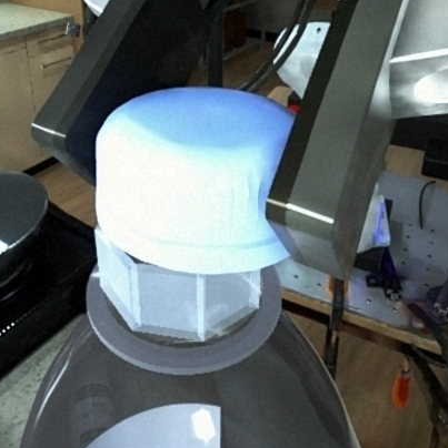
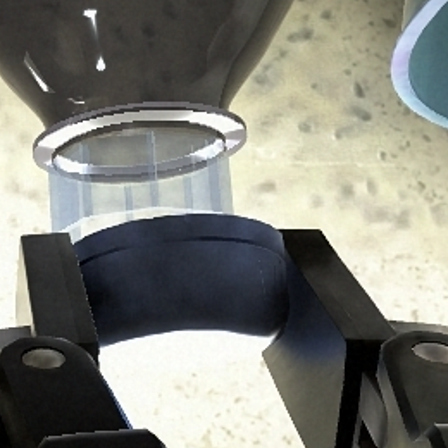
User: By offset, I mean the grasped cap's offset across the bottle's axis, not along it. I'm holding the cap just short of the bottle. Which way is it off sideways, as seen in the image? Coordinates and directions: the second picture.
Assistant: Right.

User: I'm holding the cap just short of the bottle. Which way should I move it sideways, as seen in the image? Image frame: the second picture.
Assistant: Left.

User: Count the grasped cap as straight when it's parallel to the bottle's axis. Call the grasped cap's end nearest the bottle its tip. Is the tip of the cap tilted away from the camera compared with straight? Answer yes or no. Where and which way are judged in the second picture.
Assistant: yes
